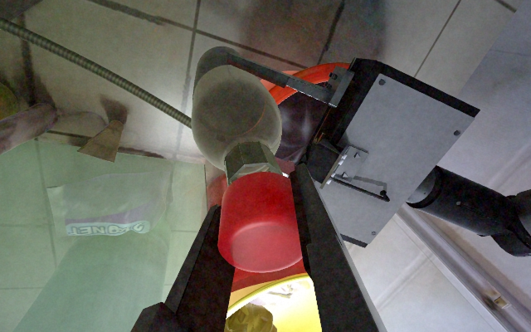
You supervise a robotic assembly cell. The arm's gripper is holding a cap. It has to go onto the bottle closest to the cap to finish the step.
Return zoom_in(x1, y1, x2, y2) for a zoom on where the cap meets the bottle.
zoom_in(150, 130, 310, 290)
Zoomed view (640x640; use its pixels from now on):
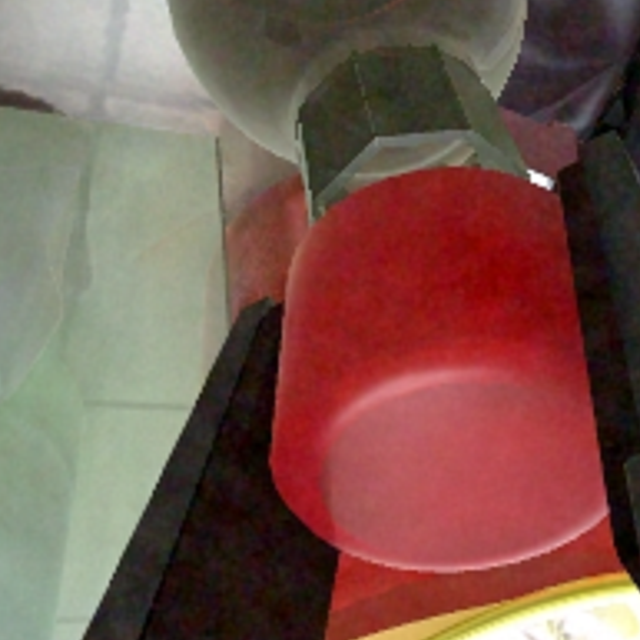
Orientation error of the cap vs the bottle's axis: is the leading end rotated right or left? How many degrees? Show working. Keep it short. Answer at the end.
Leading end at (445, 279)
20 mm back along its center line: (462, 447)
If it were straight, that would be at (495, 436)
The difference has a component of 35.6 px left
At about 12.01 px/mm, that's 35.6 / 12.01 = 3.0 mm
Its back end leans asin(3.0 / 20) = 9° that way, so its leading end points right
=> Right, 9°
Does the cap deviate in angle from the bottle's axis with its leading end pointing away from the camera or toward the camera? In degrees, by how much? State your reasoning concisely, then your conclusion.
If it were straight, the cap would be seen about 43° from end-on
It's seen about 44° from end-on
Its back end leans 44 - 43 = 1° away from the camera, so its leading end points toward the camera
=> Toward, 1°
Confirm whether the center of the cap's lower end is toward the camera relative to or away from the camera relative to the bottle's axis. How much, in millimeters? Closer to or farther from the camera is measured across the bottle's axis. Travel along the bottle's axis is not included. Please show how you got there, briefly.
Leading end at (445, 279), bottle at (423, 225)
Gap along the axis ≈ 11.1 mm
Pushed straight on, it lands at (424, 214)
Its miss has a component of 10.2 px toward the camera
Scale that way ≈ 7.08 px/mm
Offset = 10.2 / 7.08 = 1.4 mm
=> Toward, 1.4 mm
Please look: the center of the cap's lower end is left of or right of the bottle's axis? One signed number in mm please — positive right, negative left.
0.5
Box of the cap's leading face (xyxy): [293, 159, 595, 380]
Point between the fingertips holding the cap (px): (456, 289)
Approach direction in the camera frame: [-0.22, -0.53, 0.82]
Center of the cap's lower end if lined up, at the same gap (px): (444, 291)
